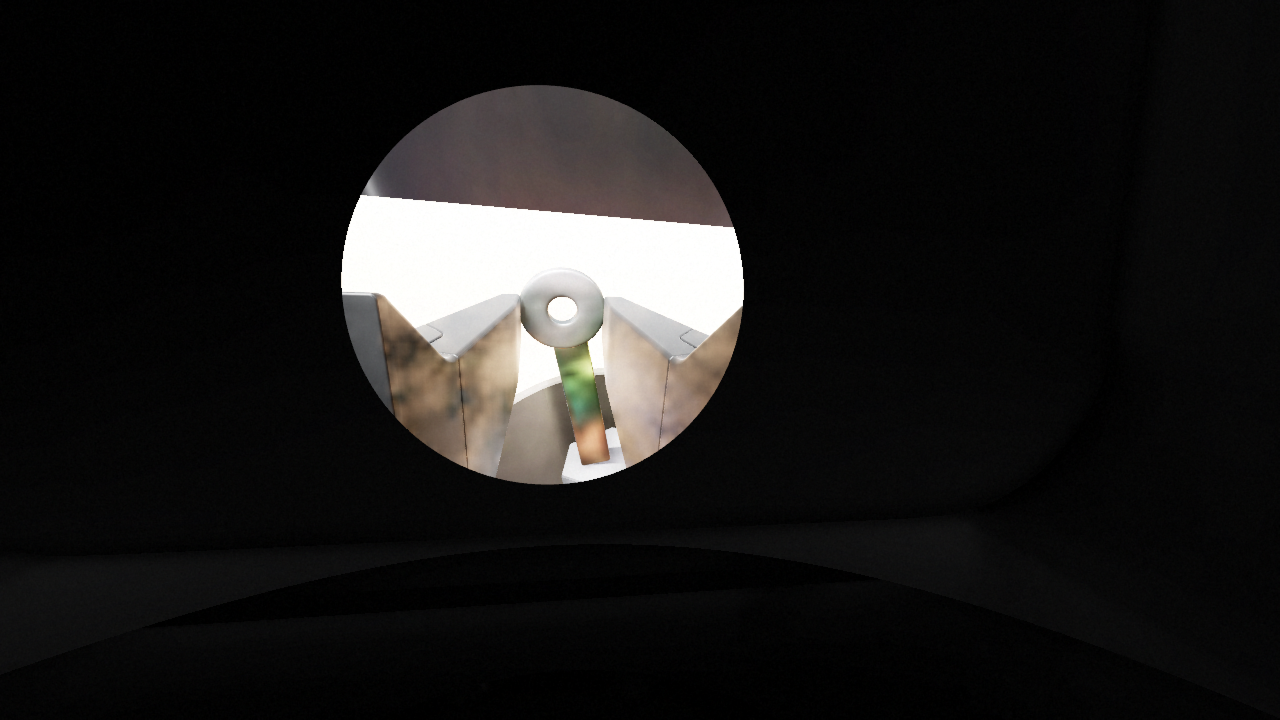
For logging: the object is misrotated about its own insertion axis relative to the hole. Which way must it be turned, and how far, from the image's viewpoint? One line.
clockwise 10 degrees
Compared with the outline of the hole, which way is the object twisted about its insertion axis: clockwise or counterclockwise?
It's twisted counterclockwise.
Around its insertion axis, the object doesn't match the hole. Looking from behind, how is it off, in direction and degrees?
Counter-clockwise by 10°
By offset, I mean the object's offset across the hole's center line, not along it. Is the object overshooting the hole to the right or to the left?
left
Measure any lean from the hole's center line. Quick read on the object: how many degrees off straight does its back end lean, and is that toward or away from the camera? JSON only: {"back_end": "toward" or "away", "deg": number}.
{"back_end": "toward", "deg": 3}
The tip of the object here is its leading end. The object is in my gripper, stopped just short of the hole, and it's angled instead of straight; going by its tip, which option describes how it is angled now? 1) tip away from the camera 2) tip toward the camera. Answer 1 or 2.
1
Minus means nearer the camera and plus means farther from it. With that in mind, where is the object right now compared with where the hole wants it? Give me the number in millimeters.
-2.7 mm
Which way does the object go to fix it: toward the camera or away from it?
Away from the camera, 2.7 mm.
